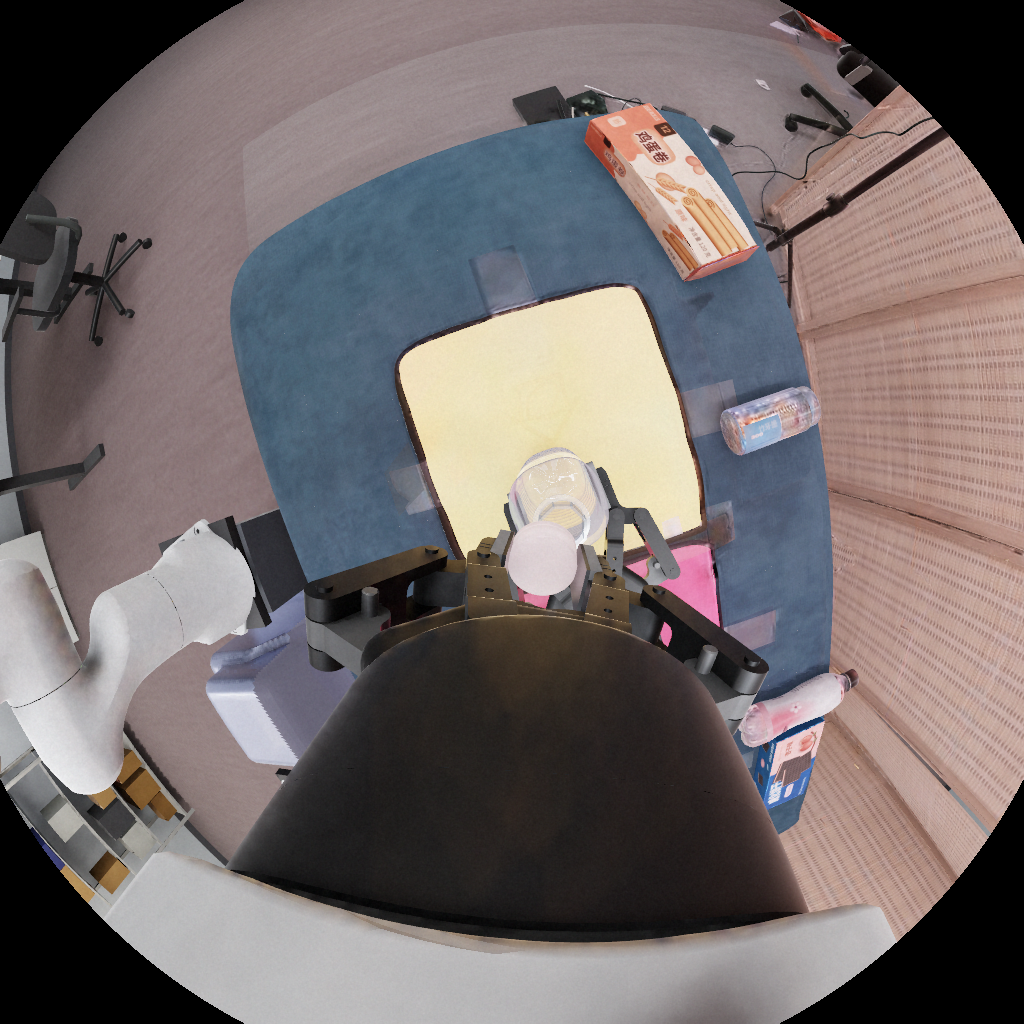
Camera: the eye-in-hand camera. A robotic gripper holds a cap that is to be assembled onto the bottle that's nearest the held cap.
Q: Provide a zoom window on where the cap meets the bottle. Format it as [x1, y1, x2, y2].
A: [470, 470, 620, 620]
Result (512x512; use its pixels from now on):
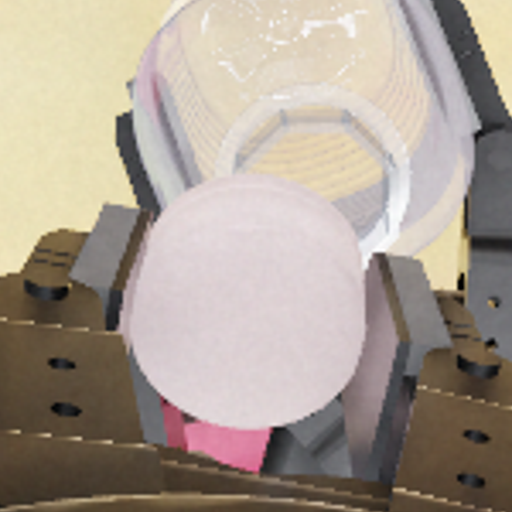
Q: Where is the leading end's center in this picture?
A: (252, 274)
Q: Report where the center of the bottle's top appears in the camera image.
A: (316, 206)
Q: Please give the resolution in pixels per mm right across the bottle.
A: 6.7
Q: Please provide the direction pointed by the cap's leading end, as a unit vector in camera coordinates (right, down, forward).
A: [0.12, -0.38, 0.92]
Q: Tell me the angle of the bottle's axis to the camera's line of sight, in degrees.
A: 15.3
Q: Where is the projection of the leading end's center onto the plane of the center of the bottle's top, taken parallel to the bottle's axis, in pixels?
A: (252, 253)
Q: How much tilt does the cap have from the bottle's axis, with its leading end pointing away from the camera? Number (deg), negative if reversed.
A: -10.0
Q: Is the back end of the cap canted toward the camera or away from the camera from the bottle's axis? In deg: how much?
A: 10.0° away
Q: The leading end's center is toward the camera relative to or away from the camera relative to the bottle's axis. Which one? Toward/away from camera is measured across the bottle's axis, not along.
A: Away
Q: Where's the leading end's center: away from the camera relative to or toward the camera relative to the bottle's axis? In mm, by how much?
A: 6 mm away
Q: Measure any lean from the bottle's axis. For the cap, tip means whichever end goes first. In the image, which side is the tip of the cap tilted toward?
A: Right
